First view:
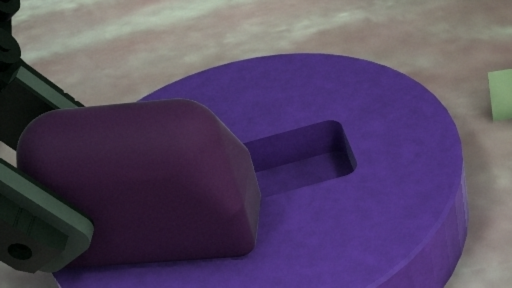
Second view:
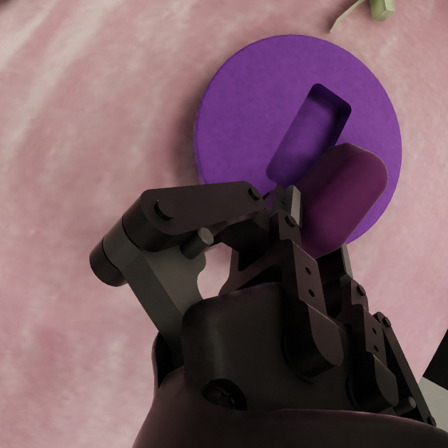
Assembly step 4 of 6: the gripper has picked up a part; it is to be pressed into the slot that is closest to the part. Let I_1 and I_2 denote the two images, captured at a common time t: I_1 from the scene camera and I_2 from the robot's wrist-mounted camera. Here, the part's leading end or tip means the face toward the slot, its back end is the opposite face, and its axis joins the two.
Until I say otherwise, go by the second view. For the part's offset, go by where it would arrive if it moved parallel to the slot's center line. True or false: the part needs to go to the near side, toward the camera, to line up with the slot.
False
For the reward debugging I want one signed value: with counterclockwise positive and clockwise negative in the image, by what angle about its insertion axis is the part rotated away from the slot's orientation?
-14°
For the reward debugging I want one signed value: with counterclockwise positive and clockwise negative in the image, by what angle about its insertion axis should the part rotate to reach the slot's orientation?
14°
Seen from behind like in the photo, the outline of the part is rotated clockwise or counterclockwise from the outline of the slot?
clockwise
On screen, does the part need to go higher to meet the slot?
Yes
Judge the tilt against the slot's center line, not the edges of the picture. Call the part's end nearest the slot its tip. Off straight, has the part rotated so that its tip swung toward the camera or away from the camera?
Toward the camera
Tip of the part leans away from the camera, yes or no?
No
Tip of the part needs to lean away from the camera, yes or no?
Yes
